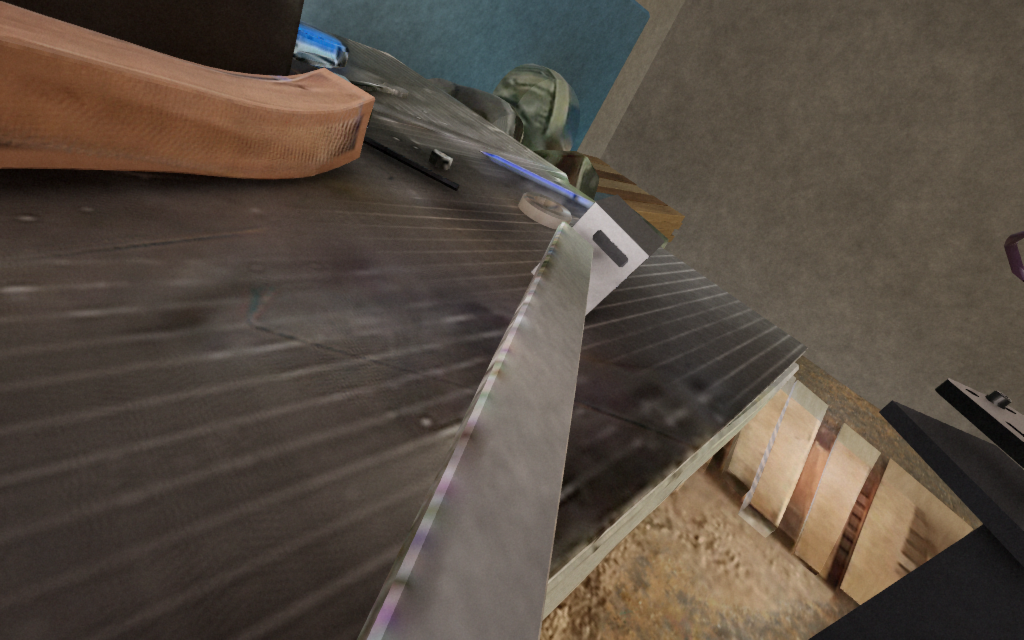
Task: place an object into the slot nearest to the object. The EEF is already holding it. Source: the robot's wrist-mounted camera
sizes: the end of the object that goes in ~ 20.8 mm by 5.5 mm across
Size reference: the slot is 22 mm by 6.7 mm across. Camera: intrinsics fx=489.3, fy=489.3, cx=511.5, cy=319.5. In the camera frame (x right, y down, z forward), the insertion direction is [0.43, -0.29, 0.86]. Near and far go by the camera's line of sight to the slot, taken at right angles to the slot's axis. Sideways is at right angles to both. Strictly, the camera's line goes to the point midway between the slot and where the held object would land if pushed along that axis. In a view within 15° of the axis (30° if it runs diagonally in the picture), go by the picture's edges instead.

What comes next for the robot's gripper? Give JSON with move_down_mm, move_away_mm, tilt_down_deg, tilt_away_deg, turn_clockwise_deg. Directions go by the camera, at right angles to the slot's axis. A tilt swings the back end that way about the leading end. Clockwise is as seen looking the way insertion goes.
{"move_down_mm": 13.1, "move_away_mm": -8.2, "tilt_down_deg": -11, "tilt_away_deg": 10, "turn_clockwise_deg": -1}
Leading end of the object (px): (576, 237)
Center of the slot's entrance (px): (610, 248)
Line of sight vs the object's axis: 14.0°
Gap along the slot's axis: 13 mm
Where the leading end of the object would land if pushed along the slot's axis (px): (584, 233)
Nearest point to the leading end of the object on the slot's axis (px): (603, 253)
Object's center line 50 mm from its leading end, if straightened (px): (537, 256)
